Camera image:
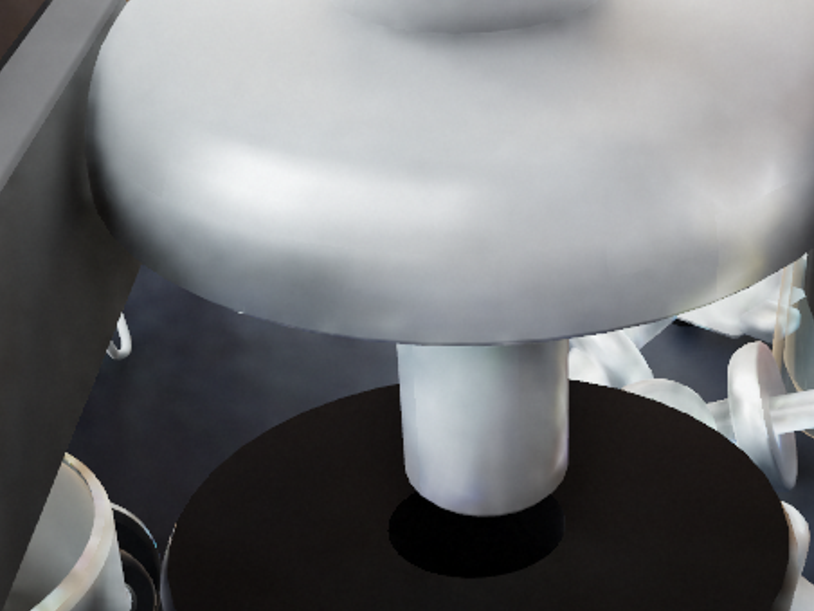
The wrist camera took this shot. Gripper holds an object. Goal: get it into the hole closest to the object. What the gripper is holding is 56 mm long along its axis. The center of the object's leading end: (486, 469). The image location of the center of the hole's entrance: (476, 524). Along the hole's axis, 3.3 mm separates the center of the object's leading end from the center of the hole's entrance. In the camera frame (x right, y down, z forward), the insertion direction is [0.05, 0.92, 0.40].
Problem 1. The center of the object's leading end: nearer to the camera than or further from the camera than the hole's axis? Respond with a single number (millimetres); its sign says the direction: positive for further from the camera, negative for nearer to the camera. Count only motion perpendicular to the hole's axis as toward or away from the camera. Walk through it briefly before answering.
Lower end at (486, 469), hole at (476, 524)
Gap along the axis ≈ 3.3 mm
Pushed straight in, it lands at (489, 522)
Its miss has a component of 1.4 px further from the camera
Scale that way ≈ 10.84 px/mm
Offset = 1.4 / 10.84 = 0.1 mm
So: 0.1
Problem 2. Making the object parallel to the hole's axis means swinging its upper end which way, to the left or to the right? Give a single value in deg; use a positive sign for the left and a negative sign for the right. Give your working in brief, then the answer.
Lower end at (486, 469)
20 mm back along its center line: (476, 120)
If it were straight, that would be at (468, 104)
The difference has a component of 6.7 px to the right
At about 21.55 px/mm, that's 6.7 / 21.55 = 0.3 mm
Its upper end leans asin(0.3 / 20) = 1° that way, so its lower end points to the left
So: 1
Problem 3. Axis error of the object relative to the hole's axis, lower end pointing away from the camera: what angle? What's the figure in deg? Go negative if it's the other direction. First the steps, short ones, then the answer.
Lower end at (486, 469)
20 mm back along its center line: (476, 120)
If it were straight, that would be at (468, 104)
The difference has a component of 13.7 px nearer to the camera
At about 7.17 px/mm, that's 13.7 / 7.17 = 1.9 mm
Its upper end leans asin(1.9 / 20) = 5° that way, so its lower end points further from the camera
So: 5
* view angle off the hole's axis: 56°
